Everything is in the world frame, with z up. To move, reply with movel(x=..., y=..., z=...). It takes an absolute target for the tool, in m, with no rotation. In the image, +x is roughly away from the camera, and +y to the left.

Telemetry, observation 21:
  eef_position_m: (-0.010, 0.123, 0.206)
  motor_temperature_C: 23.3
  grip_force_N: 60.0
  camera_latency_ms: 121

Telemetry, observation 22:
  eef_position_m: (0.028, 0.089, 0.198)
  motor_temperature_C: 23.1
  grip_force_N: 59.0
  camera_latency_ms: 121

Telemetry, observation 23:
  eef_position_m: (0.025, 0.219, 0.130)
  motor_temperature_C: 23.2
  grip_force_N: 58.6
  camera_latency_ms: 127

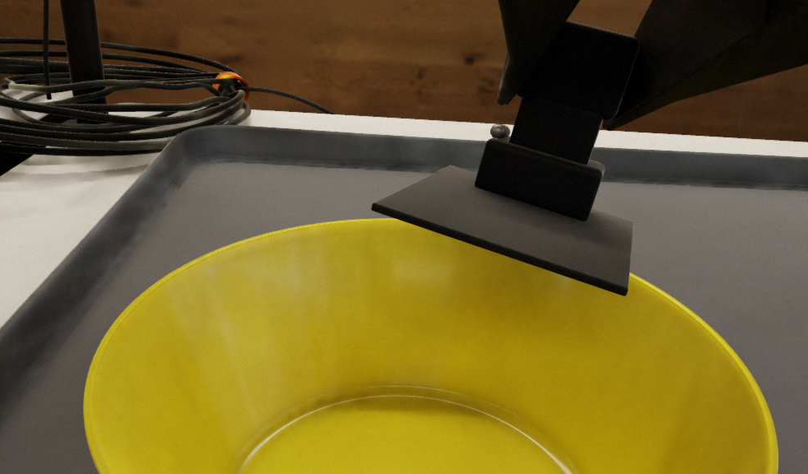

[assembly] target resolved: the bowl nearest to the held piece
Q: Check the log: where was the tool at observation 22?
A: (0.028, 0.089, 0.198)

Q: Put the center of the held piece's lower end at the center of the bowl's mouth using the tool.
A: movel(x=0.014, y=0.241, z=0.095)
